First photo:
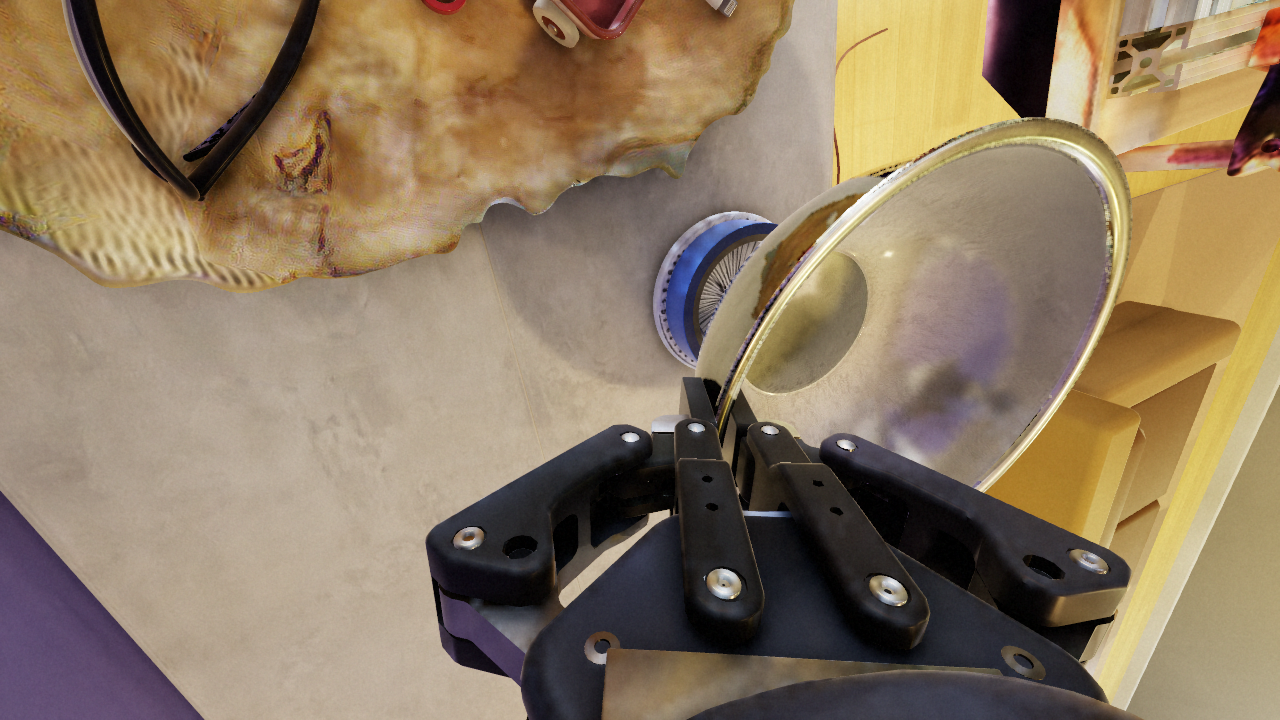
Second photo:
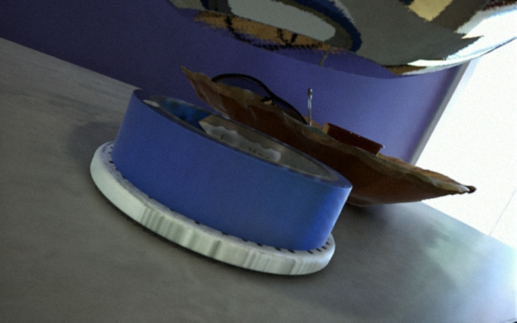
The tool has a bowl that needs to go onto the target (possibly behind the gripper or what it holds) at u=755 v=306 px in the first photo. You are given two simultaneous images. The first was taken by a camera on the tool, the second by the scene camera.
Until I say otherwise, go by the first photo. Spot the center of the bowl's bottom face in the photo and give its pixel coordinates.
(803, 326)

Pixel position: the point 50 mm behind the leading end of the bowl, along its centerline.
(878, 372)

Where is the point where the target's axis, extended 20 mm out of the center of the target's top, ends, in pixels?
(776, 315)

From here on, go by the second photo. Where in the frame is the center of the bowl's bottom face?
(285, 47)

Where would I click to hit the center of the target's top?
(247, 134)

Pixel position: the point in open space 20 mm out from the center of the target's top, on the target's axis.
(266, 89)

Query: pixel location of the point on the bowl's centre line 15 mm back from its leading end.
(297, 7)

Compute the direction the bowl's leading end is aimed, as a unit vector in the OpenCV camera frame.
[-0.28, 0.93, 0.23]

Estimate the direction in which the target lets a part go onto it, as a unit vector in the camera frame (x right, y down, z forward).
[-0.40, 0.90, 0.16]

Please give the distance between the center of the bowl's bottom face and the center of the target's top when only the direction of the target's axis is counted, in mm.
37.4 mm

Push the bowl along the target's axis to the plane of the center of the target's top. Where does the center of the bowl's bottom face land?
(247, 136)

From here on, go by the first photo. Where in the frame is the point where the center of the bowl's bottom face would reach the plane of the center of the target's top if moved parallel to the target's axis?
(760, 309)

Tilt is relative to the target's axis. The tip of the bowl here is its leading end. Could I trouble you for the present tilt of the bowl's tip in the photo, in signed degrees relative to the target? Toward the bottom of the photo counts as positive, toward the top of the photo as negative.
-7.4°

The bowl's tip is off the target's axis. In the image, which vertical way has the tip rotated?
Up

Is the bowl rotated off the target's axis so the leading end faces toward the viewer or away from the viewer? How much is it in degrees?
toward, 3.1°

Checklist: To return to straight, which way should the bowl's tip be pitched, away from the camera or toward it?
The tip should be pitched 3.1° away from the camera.

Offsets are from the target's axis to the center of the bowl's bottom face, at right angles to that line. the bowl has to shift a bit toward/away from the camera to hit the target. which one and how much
toward, 4.6 mm

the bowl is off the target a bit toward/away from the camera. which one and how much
away, 4.6 mm
